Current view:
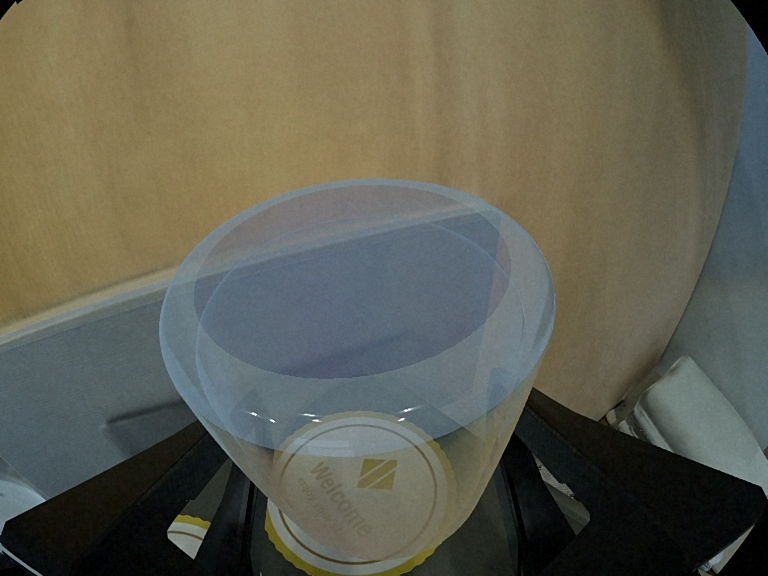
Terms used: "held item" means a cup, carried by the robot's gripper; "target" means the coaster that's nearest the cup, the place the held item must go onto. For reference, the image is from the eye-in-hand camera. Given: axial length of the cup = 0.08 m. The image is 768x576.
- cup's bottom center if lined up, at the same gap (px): (346, 456)
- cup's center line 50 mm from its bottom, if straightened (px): (367, 348)
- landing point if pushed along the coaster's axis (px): (383, 487)
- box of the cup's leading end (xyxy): [275, 372, 486, 559]
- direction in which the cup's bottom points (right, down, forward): [0.05, 0.77, 0.63]
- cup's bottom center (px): (379, 455)
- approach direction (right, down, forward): [0.04, 0.83, 0.55]
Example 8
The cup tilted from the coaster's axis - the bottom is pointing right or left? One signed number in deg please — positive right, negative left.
2
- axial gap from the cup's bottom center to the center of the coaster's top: 27.3 mm
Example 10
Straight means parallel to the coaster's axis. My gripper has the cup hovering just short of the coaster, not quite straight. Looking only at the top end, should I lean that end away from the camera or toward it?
Away from the camera.
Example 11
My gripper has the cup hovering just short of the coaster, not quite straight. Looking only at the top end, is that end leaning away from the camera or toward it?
Toward the camera.
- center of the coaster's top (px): (355, 488)
